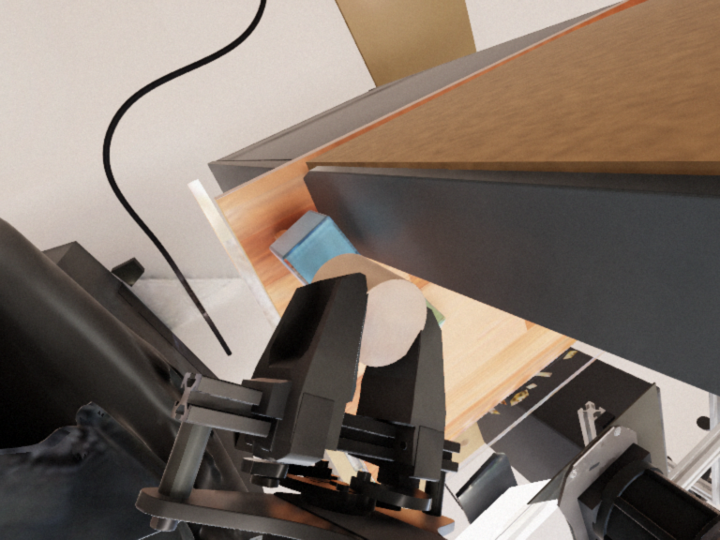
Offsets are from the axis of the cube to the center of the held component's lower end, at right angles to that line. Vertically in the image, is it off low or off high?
Low
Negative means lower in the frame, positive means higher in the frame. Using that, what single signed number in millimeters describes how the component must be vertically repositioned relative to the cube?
+1.2 mm
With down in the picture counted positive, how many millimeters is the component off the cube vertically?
1.2 mm
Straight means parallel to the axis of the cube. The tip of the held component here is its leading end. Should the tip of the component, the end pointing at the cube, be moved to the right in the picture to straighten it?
Yes
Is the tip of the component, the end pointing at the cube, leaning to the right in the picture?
No
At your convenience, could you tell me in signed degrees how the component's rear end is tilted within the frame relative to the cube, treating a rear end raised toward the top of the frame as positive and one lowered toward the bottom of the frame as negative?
-4°
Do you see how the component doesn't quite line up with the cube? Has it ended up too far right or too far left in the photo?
It's ended up too far left.
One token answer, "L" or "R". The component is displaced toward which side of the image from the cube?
L
